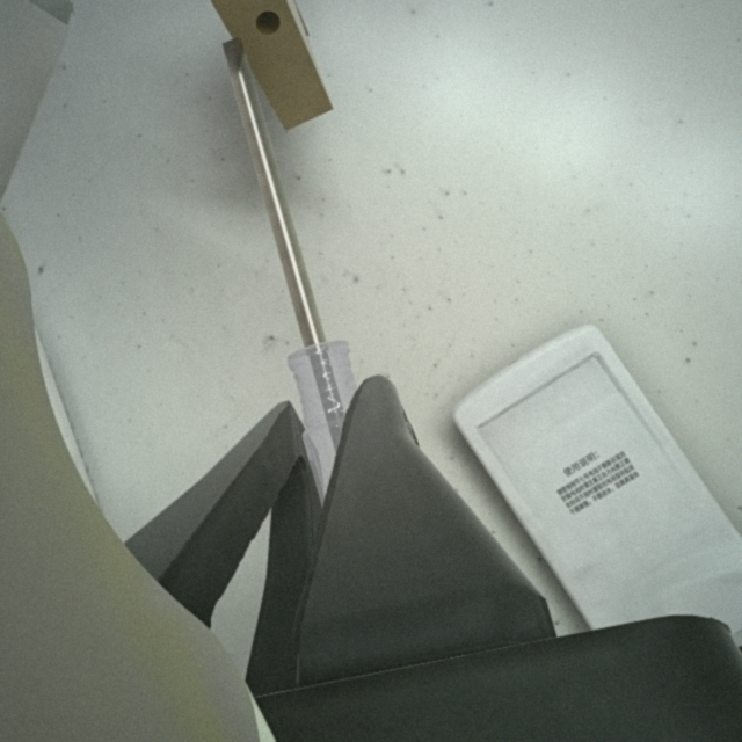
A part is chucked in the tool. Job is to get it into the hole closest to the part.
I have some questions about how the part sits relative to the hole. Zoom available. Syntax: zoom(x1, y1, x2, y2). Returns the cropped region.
zoom(110, 0, 300, 190)
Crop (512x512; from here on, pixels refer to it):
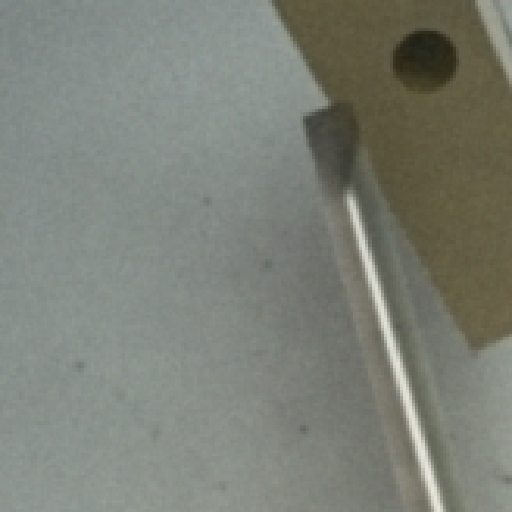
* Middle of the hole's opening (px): (425, 62)
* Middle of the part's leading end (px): (326, 109)
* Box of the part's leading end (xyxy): [299, 94, 353, 123]
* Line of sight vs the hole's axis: 37°
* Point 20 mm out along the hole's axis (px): (482, 230)
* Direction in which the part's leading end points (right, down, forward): [-0.27, -0.96, 0.08]
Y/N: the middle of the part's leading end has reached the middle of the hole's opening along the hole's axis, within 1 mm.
No
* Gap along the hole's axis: 6.1 mm
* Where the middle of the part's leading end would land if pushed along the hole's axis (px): (311, 58)
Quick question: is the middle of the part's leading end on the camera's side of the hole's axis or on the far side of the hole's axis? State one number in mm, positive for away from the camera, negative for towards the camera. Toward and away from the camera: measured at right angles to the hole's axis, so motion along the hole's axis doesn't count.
-3.2
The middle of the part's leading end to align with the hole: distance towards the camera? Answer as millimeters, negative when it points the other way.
-3.2
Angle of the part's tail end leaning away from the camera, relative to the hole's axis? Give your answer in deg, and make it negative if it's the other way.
15
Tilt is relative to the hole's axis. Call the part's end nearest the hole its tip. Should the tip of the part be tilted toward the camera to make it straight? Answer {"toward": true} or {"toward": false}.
{"toward": false}
